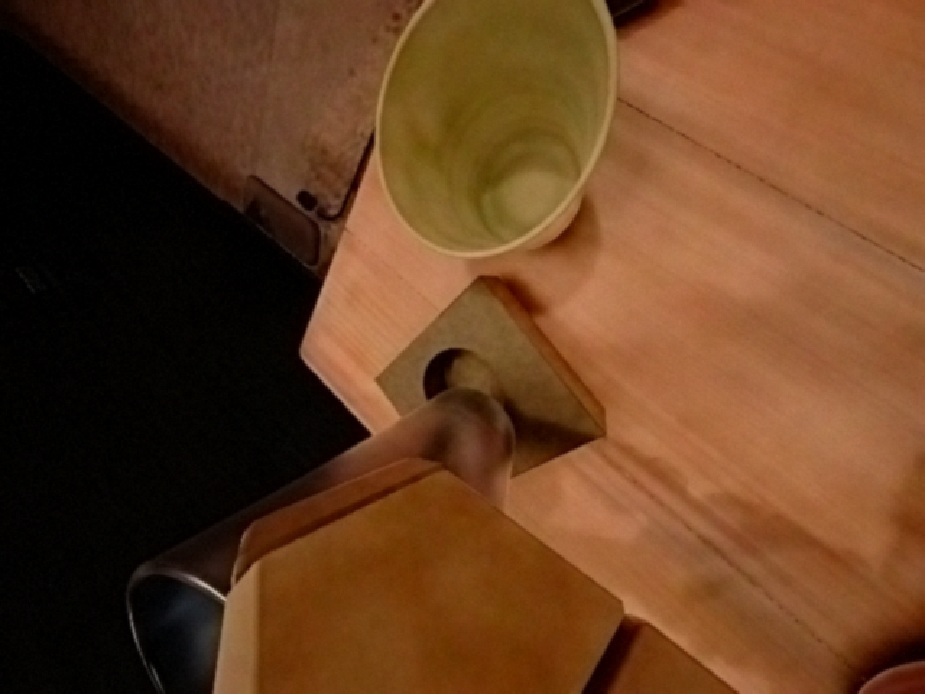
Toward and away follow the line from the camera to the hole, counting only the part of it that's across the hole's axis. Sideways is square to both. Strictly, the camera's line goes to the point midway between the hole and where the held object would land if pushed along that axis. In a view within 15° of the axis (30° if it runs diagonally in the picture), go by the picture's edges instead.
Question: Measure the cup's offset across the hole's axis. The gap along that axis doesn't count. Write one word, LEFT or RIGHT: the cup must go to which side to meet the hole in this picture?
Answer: LEFT

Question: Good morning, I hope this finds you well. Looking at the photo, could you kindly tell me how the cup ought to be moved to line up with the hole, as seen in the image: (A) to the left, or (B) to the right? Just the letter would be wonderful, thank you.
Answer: A

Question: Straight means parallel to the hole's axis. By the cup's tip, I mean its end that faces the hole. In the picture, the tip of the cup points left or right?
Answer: left

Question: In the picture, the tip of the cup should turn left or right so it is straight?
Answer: right

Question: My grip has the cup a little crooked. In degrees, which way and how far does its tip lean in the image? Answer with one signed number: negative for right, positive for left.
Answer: 4°
